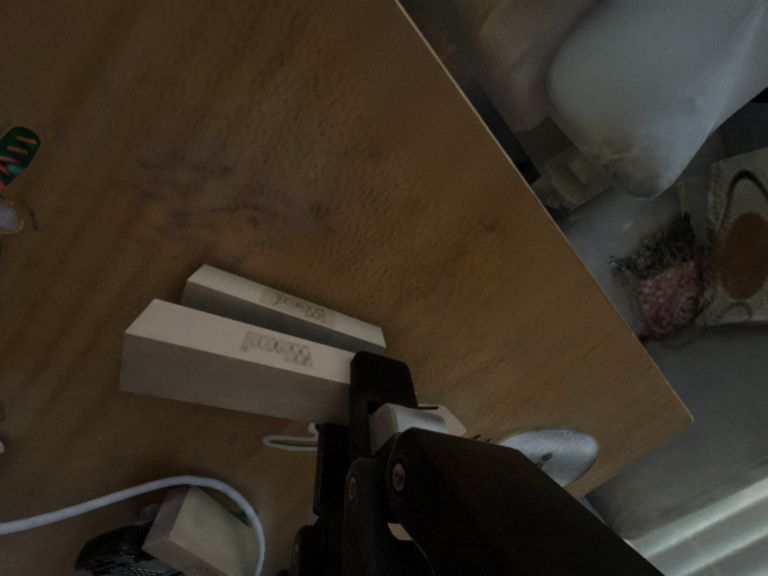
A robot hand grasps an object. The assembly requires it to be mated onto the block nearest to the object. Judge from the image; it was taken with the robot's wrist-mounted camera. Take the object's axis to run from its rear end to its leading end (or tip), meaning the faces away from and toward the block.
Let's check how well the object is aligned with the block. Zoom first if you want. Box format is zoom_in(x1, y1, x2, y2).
zoom_in(90, 120, 500, 530)
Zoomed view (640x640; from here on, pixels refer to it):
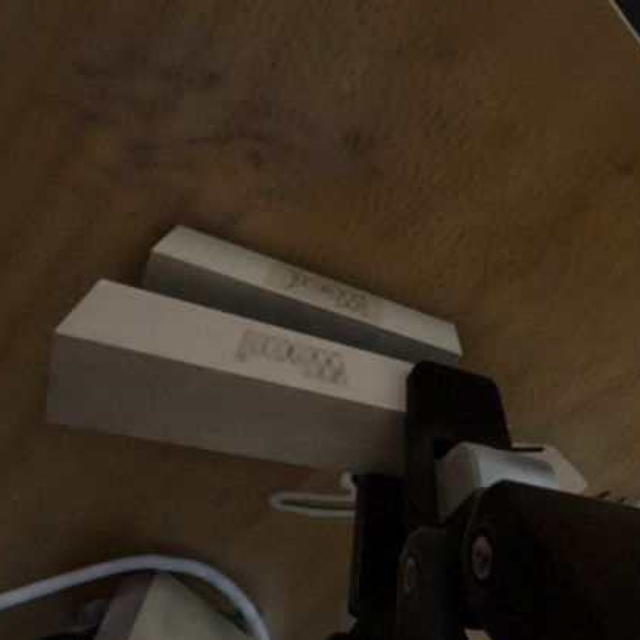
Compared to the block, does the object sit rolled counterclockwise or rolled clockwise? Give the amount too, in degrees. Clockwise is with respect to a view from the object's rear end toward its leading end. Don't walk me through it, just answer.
1 deg counterclockwise
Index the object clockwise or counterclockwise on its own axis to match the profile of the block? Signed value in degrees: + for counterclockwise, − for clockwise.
-1
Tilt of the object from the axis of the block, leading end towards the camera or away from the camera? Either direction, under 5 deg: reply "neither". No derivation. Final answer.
Towards
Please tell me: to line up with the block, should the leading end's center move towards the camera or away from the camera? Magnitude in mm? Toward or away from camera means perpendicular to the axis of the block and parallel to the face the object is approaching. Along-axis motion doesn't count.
1.4 mm towards
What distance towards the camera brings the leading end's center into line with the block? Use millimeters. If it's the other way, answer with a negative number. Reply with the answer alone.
1.4
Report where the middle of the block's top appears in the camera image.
(306, 347)
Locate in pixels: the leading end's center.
(285, 369)
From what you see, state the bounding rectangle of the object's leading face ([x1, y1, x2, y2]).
[87, 277, 454, 433]
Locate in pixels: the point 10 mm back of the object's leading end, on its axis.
(276, 405)
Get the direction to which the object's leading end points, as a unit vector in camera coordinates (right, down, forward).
[-0.12, -0.56, 0.82]
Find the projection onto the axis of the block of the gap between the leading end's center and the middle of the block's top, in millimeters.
7.4
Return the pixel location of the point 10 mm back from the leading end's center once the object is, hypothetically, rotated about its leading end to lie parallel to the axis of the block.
(276, 400)
